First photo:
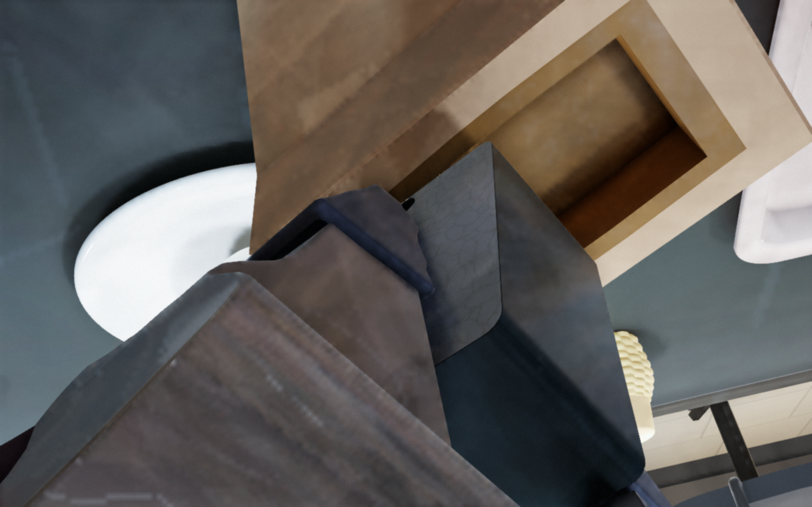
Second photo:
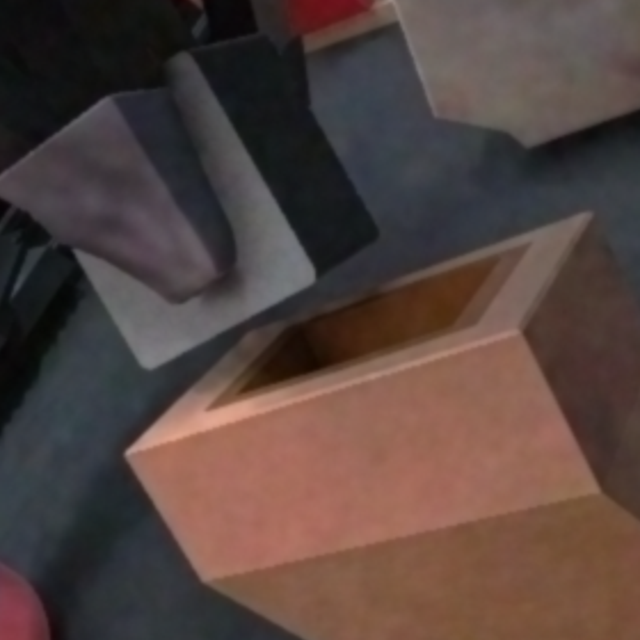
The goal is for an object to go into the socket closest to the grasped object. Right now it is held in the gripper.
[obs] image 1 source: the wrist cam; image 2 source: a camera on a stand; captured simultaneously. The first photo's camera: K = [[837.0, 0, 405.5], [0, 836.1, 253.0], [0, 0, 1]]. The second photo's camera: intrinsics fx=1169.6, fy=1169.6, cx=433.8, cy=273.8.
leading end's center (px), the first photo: [428, 278]
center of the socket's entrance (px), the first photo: [544, 189]
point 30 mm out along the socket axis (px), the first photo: [615, 327]
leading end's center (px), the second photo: [264, 305]
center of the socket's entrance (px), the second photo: [368, 326]
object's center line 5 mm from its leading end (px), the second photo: [248, 277]
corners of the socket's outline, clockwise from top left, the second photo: [301, 326], [502, 256], [451, 327], [232, 398]
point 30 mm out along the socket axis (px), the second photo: [270, 143]
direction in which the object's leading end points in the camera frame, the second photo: [0.49, 0.87, 0.09]
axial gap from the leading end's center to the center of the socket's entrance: 7.3 mm
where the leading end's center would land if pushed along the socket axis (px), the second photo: [287, 345]
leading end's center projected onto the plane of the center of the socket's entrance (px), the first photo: [421, 248]
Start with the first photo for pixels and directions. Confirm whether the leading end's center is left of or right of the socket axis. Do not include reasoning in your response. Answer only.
left
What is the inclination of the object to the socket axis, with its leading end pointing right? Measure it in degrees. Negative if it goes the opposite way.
8.5
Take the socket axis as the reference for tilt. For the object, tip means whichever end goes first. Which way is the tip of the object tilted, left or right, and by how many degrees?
Right, 8.5 degrees
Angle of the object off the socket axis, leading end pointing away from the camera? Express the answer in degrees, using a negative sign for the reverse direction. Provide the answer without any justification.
4.3
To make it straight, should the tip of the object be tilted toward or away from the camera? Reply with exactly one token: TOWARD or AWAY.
TOWARD
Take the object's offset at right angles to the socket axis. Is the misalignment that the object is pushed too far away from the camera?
Yes
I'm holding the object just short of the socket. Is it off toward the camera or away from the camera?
It's off away from the camera.
